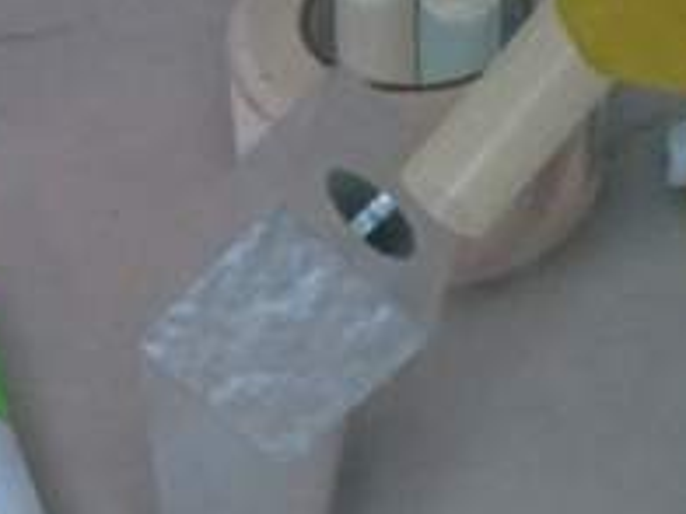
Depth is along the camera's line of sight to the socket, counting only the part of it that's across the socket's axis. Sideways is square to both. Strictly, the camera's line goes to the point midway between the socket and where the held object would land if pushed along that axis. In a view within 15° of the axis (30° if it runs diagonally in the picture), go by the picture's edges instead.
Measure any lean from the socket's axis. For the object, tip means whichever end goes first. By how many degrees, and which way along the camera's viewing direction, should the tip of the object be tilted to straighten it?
5° away from the camera
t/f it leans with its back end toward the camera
false
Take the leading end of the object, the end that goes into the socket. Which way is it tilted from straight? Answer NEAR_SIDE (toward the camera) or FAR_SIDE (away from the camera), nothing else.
NEAR_SIDE
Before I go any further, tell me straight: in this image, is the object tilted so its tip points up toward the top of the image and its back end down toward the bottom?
No
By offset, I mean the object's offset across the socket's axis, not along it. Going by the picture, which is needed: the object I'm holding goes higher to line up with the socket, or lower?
higher
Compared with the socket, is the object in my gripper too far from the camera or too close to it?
It's too far from the camera.
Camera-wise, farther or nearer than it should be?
Farther
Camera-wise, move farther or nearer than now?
Nearer
